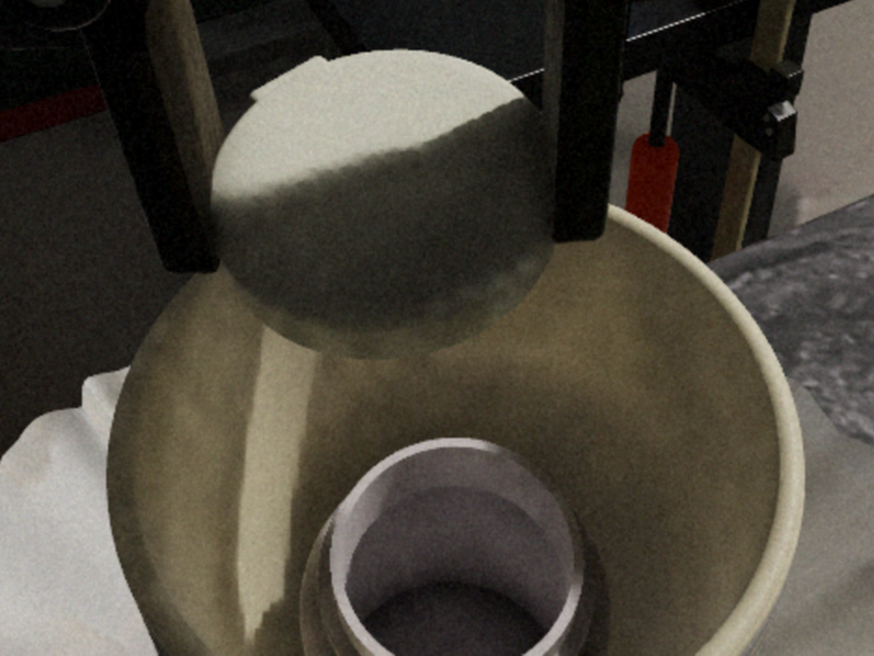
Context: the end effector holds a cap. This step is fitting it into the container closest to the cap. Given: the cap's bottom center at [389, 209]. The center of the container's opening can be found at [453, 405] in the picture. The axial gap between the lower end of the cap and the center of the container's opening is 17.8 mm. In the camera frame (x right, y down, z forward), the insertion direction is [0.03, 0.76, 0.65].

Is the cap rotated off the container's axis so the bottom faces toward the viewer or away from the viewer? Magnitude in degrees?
7° away

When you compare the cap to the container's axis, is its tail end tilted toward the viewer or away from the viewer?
Toward

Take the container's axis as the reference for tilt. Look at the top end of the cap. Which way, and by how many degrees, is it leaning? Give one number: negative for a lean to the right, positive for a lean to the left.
+3°

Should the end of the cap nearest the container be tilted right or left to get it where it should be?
left

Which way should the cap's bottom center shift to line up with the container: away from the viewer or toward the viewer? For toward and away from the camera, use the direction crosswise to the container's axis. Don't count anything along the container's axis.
Toward

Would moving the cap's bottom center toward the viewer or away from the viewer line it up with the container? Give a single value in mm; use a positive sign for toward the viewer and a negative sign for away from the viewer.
17.5

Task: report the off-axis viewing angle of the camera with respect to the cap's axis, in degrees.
38

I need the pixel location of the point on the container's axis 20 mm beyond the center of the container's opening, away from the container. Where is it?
[449, 301]

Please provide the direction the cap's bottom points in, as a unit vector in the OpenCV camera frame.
[0.07, 0.67, 0.74]

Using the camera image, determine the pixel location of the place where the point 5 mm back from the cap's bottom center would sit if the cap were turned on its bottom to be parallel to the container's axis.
[386, 181]

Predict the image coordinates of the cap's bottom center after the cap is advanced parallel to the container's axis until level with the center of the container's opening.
[397, 301]
